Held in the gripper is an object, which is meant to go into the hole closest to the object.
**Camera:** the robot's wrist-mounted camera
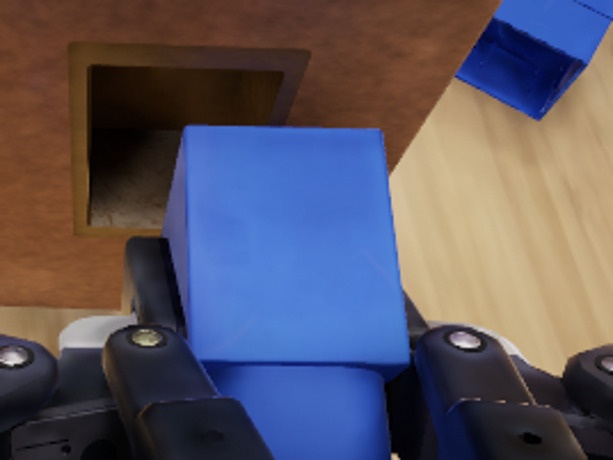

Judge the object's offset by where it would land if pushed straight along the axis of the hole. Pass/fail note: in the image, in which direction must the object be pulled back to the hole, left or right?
Left
